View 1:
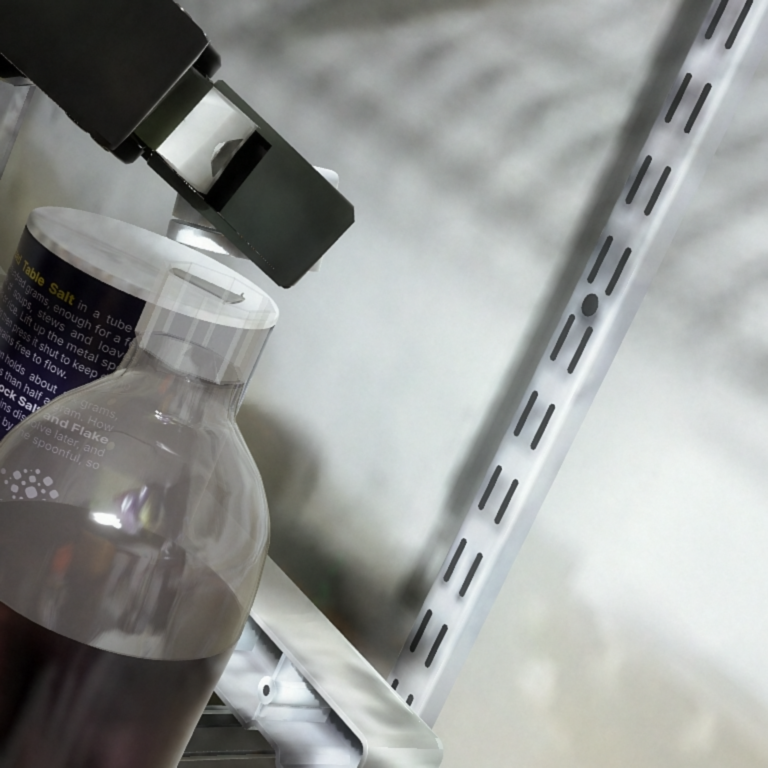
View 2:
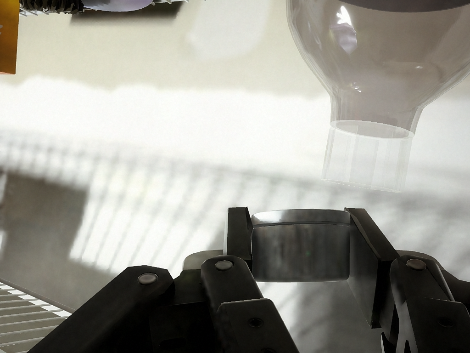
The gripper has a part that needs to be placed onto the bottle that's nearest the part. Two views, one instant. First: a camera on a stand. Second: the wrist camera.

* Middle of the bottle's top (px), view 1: (220, 286)
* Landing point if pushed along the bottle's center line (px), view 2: (306, 176)
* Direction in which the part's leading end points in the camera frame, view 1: [-0.22, 0.97, 0.11]

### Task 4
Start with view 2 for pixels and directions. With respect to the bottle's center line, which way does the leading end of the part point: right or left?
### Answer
Left

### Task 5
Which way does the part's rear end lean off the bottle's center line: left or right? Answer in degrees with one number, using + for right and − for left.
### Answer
13
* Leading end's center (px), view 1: (242, 254)
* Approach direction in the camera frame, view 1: [-0.40, 0.88, 0.26]
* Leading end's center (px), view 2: (299, 214)
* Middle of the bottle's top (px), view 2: (360, 186)

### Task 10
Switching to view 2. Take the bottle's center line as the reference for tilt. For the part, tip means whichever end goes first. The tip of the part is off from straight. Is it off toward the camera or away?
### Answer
away
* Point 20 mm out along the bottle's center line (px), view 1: (255, 201)
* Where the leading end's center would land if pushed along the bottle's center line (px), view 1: (220, 308)

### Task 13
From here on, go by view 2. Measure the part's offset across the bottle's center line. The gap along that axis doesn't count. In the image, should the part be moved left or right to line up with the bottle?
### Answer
Right

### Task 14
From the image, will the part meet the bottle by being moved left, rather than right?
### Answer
No

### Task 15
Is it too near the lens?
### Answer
Yes

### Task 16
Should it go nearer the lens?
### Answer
No
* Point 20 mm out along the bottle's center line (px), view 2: (349, 248)
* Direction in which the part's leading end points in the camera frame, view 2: [-0.01, -0.98, 0.19]

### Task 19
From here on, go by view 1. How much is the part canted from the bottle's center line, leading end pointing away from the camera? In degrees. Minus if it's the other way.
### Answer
-10

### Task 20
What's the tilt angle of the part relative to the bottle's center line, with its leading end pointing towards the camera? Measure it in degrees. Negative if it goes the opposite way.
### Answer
10

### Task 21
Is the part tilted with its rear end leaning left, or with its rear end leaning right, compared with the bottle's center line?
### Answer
Left

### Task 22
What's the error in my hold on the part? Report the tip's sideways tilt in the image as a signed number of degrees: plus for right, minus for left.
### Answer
10°
